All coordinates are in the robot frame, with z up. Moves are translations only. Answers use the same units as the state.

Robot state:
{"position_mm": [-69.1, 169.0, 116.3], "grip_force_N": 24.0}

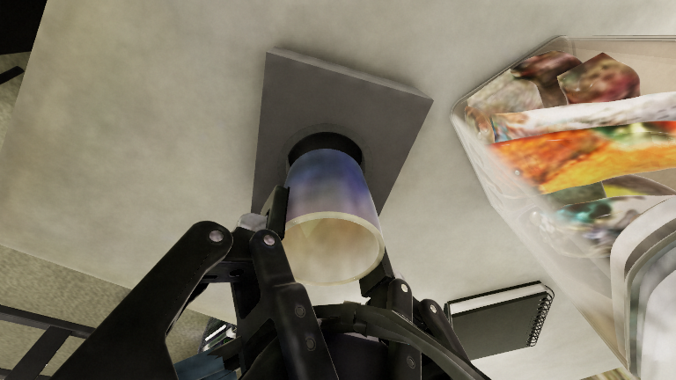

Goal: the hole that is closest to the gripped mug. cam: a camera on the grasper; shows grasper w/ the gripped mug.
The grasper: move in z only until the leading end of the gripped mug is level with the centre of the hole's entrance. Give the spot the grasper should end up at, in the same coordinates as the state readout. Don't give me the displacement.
[-69.1, 169.0, 110.0]
